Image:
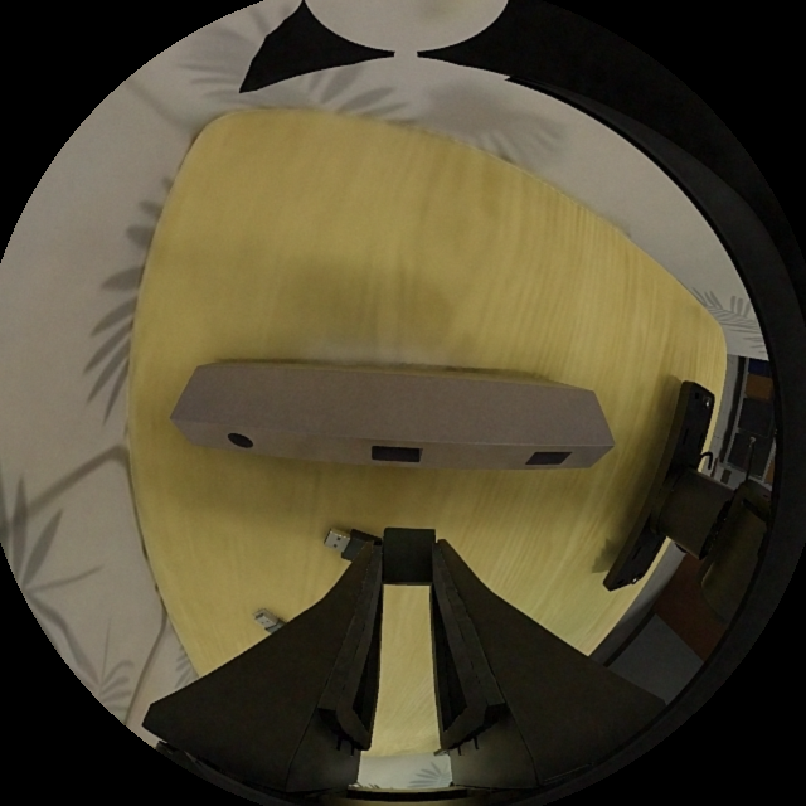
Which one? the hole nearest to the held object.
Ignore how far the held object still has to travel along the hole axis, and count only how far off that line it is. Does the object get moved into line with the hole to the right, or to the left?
left
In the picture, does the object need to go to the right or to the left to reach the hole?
It needs to go to the left.
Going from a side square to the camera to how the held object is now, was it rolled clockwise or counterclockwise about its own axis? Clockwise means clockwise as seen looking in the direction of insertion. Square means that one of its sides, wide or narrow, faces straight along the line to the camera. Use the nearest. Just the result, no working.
clockwise
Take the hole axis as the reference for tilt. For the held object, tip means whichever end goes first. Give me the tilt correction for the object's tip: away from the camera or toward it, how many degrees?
Toward the camera, 5°
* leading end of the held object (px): (407, 531)
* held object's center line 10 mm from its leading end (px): (407, 561)
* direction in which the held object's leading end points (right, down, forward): [0.01, -0.74, 0.68]
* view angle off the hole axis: 62°
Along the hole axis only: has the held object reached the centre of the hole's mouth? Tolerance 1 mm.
no
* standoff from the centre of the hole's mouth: 28.8 mm
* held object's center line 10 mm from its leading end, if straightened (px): (407, 561)
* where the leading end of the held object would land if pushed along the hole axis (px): (409, 454)
